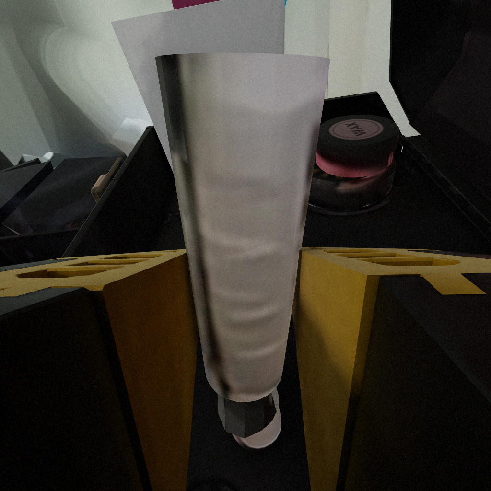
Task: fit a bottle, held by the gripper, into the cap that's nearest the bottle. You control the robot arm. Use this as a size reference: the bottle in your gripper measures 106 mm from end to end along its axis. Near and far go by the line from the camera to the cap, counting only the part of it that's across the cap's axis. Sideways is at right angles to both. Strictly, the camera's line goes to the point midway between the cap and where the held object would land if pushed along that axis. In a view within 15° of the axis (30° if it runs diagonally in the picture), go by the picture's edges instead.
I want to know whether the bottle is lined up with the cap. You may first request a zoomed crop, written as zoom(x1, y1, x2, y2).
zoom(60, 191, 360, 491)
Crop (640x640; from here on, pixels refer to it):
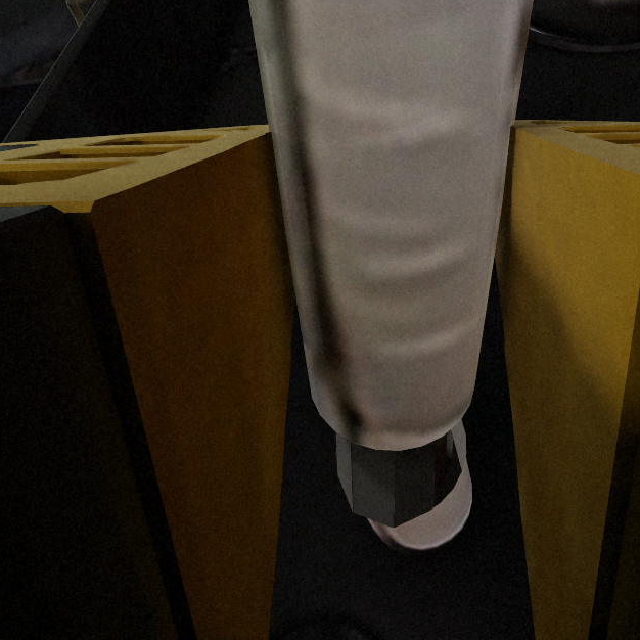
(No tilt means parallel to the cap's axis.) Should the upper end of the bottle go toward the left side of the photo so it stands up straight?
Yes
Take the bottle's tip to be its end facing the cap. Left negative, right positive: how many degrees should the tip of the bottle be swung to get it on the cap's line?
13°
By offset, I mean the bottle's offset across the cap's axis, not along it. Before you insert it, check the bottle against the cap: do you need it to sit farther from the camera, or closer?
Farther
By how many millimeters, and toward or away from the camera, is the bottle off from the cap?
6 mm toward the camera.
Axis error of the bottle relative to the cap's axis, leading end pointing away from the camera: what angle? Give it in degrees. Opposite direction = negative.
-10
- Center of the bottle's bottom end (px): (391, 474)
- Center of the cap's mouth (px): (400, 445)
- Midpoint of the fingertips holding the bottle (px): (395, 155)
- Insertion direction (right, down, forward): [0.15, 0.74, 0.65]
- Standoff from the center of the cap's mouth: 7 mm
